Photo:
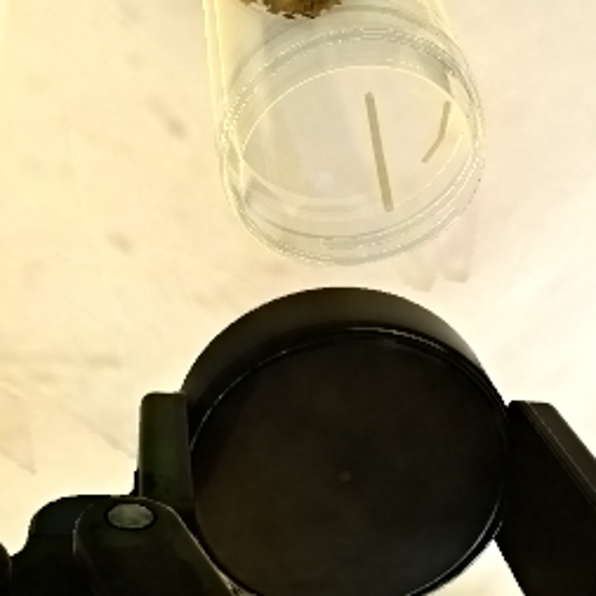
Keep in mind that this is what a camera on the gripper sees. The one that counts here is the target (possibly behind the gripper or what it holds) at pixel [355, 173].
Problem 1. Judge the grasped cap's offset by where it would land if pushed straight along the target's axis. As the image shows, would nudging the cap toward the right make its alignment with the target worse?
No
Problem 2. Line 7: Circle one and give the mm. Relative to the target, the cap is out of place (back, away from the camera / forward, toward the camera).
Back, away from the camera, 16.5 mm
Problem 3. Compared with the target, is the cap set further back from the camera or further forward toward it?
Further back
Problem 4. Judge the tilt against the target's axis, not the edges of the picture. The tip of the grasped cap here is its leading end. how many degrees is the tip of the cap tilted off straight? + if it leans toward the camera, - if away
-18°
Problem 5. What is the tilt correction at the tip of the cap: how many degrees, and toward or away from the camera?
18° toward the camera
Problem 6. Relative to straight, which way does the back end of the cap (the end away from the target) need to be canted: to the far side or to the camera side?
Far side
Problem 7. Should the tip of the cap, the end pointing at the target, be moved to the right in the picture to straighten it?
Yes
